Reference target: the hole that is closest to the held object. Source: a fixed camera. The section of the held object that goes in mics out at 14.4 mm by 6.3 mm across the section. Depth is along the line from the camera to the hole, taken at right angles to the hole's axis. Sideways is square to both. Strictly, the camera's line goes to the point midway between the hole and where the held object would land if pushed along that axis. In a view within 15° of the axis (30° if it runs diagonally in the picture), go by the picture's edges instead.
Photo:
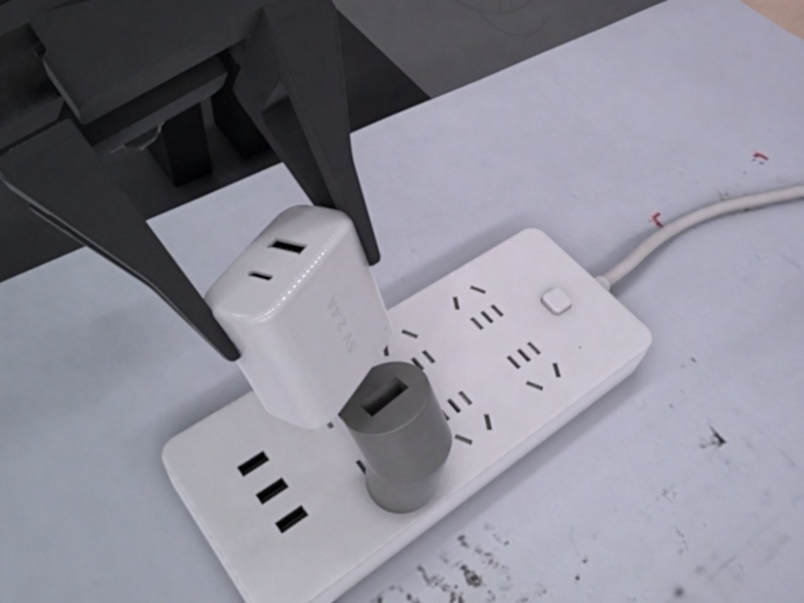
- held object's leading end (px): (345, 397)
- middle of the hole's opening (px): (384, 396)
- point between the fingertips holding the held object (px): (305, 310)
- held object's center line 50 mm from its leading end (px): (296, 296)
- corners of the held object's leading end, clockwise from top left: (350, 379), (362, 383), (340, 415), (328, 410)
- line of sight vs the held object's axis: 42°
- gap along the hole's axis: 4.6 mm
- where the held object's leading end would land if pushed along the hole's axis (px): (350, 405)
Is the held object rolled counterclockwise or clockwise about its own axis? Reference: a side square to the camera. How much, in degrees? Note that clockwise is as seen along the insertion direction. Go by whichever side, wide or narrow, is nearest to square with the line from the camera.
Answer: counterclockwise, 36°
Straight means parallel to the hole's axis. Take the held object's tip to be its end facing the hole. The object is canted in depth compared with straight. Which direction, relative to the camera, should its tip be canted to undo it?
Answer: Toward the camera
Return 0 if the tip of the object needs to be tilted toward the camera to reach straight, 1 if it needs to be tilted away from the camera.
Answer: 0
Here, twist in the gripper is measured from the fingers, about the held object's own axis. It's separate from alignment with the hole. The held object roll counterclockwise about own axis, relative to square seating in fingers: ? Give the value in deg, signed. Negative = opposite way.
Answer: +22
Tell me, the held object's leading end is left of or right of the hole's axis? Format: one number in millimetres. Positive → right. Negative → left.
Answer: -11.9
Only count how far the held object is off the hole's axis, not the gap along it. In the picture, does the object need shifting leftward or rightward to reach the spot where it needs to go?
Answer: It needs shifting rightward.
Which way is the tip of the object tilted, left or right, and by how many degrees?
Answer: Left, 2 degrees
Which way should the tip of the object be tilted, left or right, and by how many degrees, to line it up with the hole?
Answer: Right, 2 degrees
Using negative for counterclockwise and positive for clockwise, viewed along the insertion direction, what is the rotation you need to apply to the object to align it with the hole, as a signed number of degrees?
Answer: +21°
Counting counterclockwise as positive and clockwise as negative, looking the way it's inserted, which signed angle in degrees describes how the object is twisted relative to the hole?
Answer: 21°
